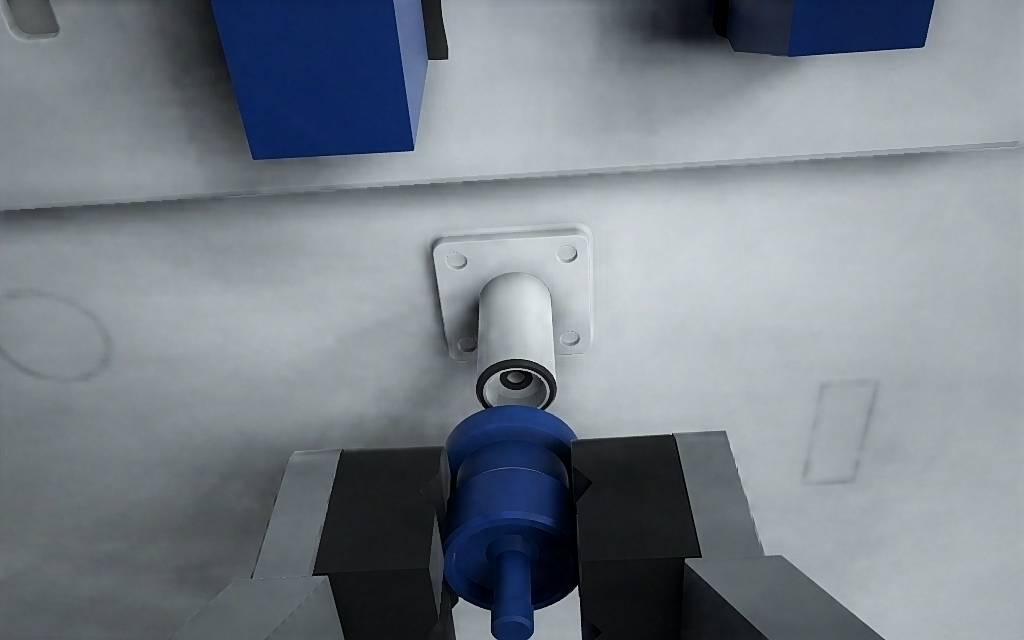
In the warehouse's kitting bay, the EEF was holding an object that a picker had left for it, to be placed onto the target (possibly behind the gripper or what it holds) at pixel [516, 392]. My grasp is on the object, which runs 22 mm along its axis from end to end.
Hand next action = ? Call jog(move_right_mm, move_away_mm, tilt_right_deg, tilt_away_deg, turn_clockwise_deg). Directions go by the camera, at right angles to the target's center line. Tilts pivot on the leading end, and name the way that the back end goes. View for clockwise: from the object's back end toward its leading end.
jog(0.5, -6.1, 0, 6, 0)
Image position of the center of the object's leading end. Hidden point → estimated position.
(512, 456)
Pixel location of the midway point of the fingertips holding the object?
(512, 480)
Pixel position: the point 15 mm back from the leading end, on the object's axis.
(512, 567)
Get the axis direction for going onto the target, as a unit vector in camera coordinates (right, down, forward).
[-0.01, -0.63, 0.78]
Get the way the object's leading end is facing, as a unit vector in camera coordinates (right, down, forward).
[0.00, -0.55, 0.84]
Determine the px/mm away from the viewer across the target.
7.0
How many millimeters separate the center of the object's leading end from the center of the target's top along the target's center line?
3 mm
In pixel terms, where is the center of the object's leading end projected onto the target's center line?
(516, 414)
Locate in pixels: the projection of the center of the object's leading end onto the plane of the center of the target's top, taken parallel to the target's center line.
(512, 434)
